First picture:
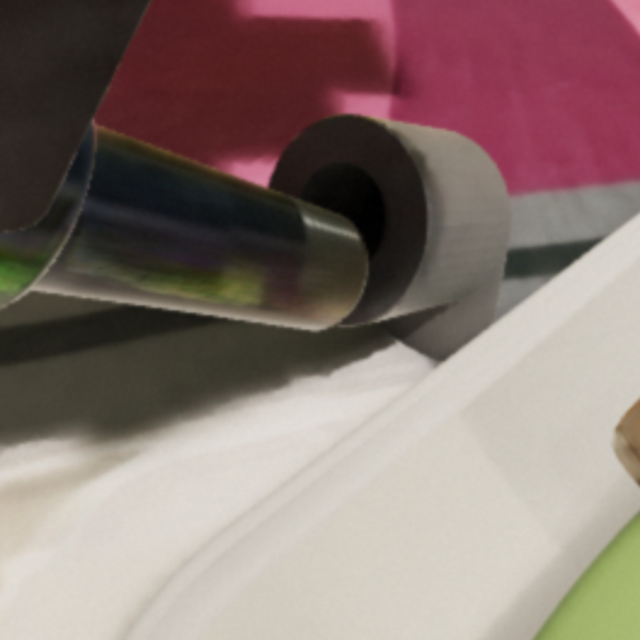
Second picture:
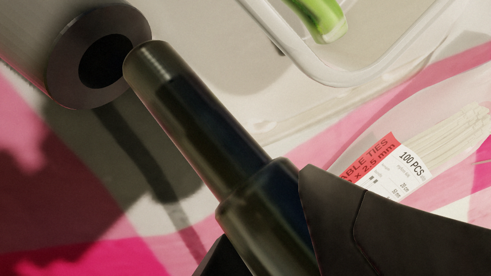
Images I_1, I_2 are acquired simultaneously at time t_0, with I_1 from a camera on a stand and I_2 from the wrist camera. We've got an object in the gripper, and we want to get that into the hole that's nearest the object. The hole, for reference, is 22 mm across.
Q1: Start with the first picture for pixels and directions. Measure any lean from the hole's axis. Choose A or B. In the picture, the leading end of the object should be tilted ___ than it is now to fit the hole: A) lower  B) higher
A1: B

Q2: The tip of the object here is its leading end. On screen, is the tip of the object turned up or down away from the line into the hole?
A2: down

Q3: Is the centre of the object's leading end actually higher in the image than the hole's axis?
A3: no

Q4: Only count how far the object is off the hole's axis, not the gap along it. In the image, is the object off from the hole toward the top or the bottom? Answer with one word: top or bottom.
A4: bottom

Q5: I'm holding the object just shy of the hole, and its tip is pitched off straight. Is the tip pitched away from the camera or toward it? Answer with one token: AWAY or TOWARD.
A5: TOWARD

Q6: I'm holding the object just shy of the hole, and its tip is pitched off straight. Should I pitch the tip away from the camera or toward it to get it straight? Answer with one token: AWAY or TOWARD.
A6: AWAY

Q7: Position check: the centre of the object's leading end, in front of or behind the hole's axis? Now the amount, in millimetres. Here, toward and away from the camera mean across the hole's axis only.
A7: in front, 2.5 mm
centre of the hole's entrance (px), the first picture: [339, 217]
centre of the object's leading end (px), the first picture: [326, 271]
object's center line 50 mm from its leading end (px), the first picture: [82, 206]
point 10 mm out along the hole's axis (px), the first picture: [306, 218]
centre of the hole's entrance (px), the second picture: [108, 62]
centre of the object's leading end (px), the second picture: [148, 61]
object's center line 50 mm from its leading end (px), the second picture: [233, 166]
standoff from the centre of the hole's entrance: 8.2 mm
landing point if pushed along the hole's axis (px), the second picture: [131, 48]
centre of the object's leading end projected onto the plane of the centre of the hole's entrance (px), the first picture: [352, 267]
